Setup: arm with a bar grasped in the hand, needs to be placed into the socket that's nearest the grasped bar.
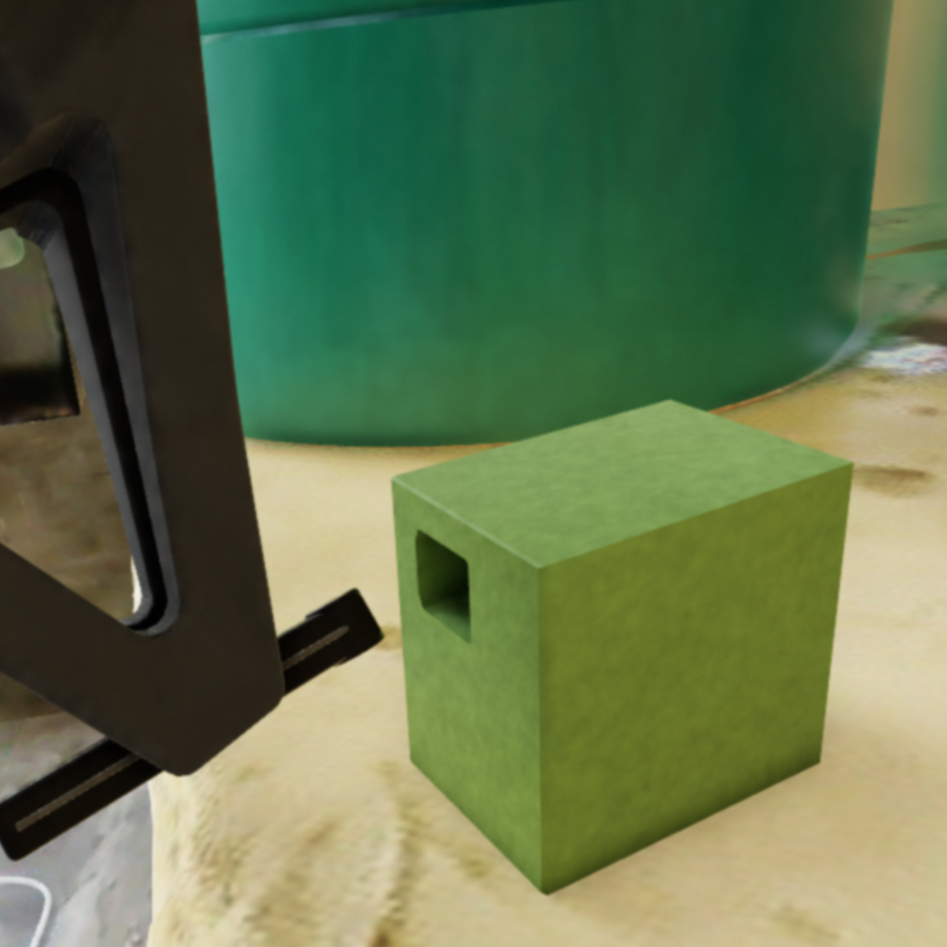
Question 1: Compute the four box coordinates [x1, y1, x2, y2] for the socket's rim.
[414, 525, 471, 645]

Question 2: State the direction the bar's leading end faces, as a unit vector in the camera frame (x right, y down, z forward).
[0.81, -0.45, 0.38]

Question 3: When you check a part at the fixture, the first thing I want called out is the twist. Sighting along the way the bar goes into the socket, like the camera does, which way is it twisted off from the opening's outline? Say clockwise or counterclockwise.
counterclockwise

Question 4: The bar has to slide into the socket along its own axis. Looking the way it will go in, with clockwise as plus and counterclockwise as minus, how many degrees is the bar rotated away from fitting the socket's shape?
-32.6°

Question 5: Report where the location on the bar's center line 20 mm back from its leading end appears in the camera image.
(222, 700)

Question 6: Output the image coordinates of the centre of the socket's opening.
(442, 584)

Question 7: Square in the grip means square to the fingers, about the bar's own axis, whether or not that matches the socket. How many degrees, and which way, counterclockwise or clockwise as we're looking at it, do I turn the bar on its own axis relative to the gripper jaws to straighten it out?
11.9 degrees clockwise

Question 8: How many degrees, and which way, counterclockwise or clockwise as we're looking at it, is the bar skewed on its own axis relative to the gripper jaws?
11.9 degrees counterclockwise

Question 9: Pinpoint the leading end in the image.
(367, 612)

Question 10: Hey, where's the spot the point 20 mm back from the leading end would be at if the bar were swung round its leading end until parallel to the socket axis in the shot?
(208, 665)

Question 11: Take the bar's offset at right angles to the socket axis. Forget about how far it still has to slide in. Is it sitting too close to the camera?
Yes

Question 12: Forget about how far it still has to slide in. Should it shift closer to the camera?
No

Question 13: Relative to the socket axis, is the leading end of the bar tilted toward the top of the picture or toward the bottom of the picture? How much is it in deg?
12.0° up

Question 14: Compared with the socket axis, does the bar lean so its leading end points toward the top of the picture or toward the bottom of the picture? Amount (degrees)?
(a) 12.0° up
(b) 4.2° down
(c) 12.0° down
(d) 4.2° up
a

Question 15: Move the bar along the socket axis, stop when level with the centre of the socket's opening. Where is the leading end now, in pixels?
(454, 584)
